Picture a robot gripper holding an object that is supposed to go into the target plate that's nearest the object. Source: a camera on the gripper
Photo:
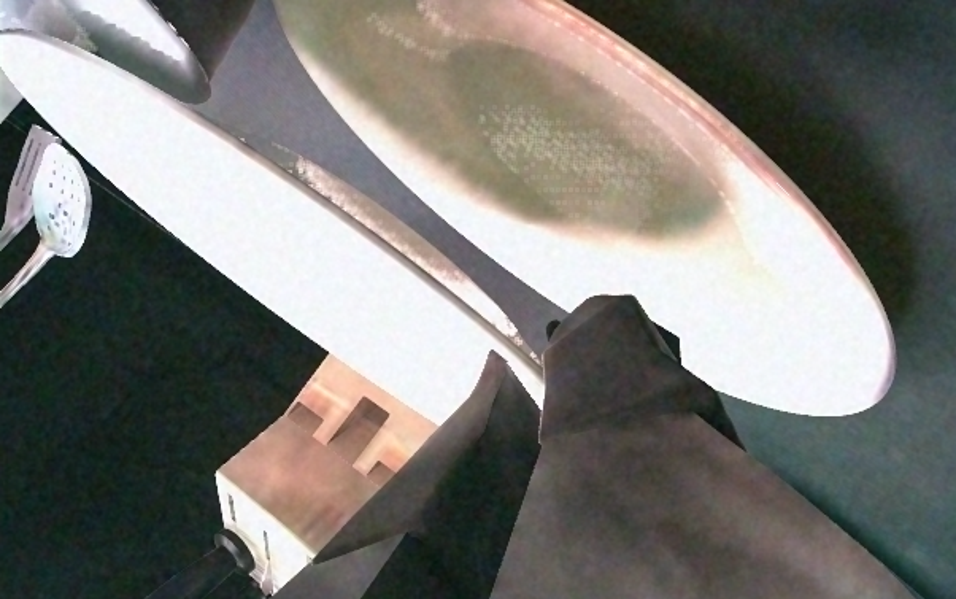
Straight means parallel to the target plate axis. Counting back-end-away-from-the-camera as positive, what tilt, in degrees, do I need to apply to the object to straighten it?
3 degrees
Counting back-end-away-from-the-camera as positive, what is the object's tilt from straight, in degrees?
-3 degrees
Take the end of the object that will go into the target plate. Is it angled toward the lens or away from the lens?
Away from the lens
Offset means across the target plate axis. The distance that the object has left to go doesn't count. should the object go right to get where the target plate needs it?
yes
